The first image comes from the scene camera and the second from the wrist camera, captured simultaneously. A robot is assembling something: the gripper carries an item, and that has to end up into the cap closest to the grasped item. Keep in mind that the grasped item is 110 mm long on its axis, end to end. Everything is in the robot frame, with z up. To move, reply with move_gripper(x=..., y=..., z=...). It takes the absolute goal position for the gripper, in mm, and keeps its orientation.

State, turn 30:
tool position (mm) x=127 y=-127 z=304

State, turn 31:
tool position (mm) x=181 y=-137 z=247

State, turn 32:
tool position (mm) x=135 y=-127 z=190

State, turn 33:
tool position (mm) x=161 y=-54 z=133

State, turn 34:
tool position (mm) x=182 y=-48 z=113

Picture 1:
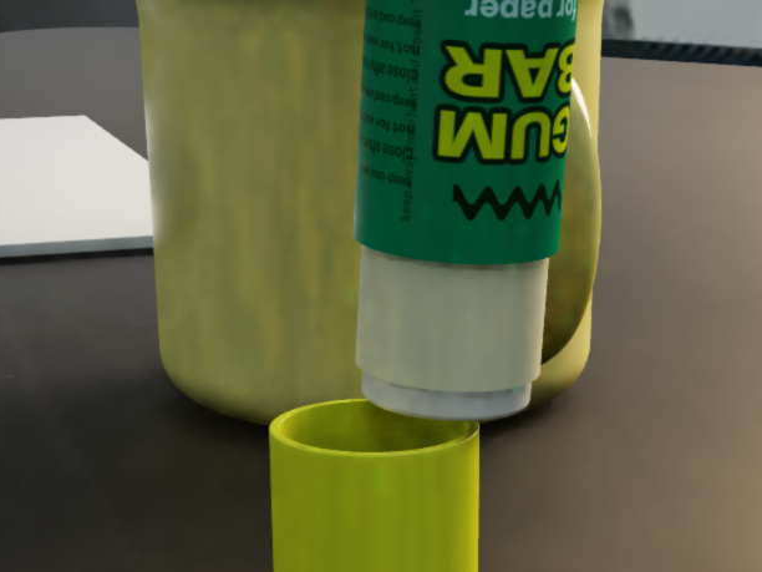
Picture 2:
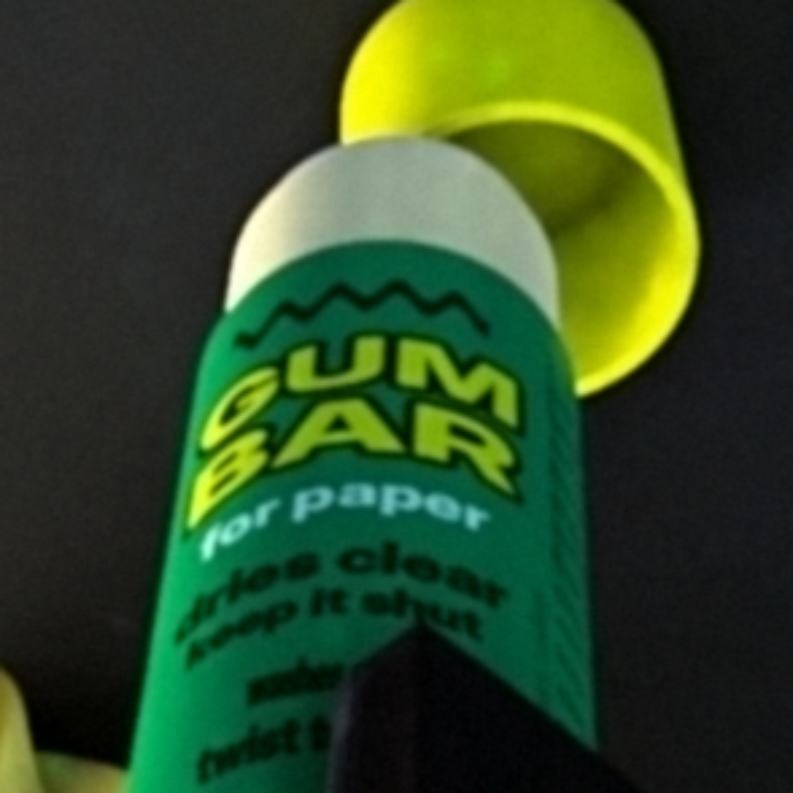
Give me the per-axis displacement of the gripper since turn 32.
x=47 y=79 z=-77
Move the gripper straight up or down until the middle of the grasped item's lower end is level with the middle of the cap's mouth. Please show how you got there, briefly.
Now at x=182 y=-48 z=113
Move by x=0 y=0 z=-3
x: 182 + 0 = 182
y: -48 + 0 = -48
z: 113 - 3 = 110
=> move_gripper(x=182, y=-48, z=110)
